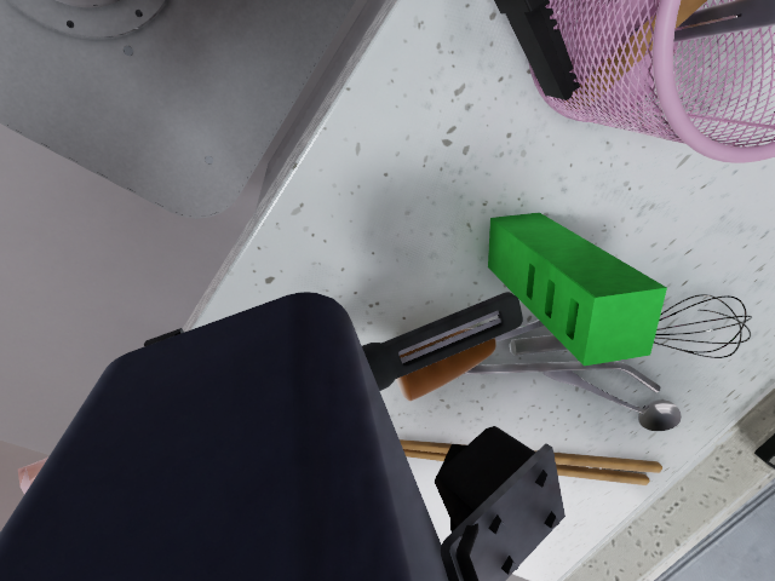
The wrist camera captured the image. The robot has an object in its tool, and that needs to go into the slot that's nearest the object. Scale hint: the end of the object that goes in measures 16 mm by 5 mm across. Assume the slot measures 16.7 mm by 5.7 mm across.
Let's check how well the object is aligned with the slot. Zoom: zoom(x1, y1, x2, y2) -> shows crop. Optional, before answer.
zoom(340, 180, 590, 430)
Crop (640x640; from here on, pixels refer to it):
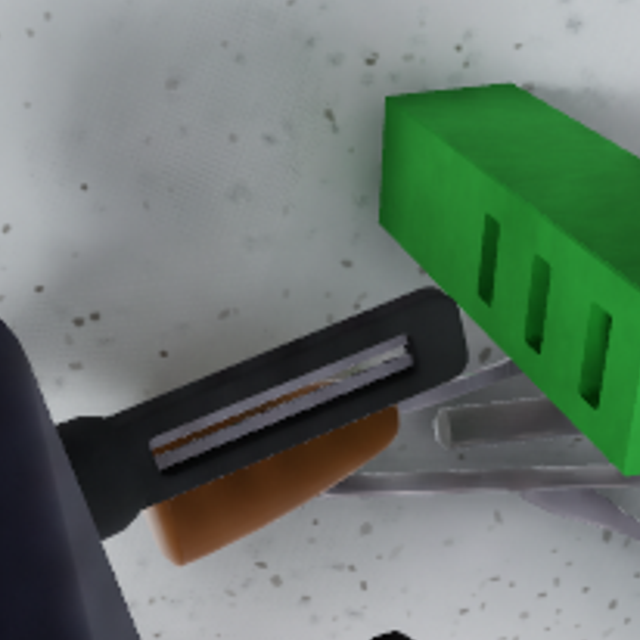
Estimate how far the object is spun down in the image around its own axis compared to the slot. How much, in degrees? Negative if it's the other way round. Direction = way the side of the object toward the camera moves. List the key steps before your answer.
Across its leading end, its midline runs from [450, 287] to [466, 362]
Matched to the slot, that would run from [451, 288] to [465, 360]
So it's rolled about 4° up in the image
Answer: -4
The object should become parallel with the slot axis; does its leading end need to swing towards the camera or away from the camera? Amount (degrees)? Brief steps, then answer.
If it were straight, the object would be seen about 66° from end-on
It's seen about 71° from end-on
Its rear end leans 71 - 66 = 5° away from the camera, so its leading end points towards the camera
Answer: Away, 5°
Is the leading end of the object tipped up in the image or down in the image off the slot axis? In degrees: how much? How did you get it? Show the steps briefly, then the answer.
Leading end at [458, 325]
50 mm back along its center line: [169, 445]
If it were straight, that would be at [152, 368]
The difference has a component of 79.4 px down in the image
At about 6.5 px/mm, that's 79.4 / 6.5 = 12.2 mm
Its rear end leans asin(12.2 / 50) = 14° that way, so its leading end points up in the image
Answer: Up, 14°
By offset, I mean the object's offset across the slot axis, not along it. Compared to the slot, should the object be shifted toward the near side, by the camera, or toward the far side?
Toward the far side, 3.2 mm.
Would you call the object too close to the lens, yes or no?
Yes
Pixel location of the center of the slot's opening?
[537, 304]
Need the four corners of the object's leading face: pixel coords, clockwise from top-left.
[442, 282], [458, 293], [474, 368], [459, 355]
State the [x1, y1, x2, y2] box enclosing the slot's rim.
[523, 251, 551, 356]
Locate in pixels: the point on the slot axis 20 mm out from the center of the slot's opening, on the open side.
[422, 320]
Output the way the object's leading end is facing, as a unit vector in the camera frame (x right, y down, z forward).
[0.93, -0.37, 0.08]
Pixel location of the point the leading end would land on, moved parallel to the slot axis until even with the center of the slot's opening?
[548, 312]
